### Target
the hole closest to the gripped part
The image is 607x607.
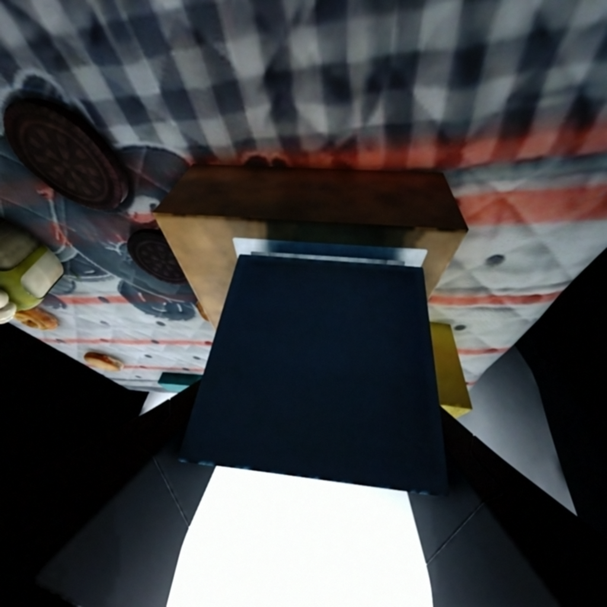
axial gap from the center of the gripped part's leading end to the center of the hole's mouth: 8.8 mm
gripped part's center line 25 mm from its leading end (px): [318, 361]
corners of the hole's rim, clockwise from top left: [248, 251], [406, 261], [374, 342], [267, 332]
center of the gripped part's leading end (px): [323, 303]
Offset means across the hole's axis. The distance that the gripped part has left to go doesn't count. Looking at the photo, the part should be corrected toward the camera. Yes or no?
No
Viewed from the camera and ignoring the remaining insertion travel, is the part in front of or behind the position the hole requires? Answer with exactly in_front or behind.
in_front
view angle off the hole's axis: 52°
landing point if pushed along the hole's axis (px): [325, 288]
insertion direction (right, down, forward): [0.12, -0.78, 0.62]
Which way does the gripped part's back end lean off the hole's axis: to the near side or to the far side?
far side
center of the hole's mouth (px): [322, 304]
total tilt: 10°
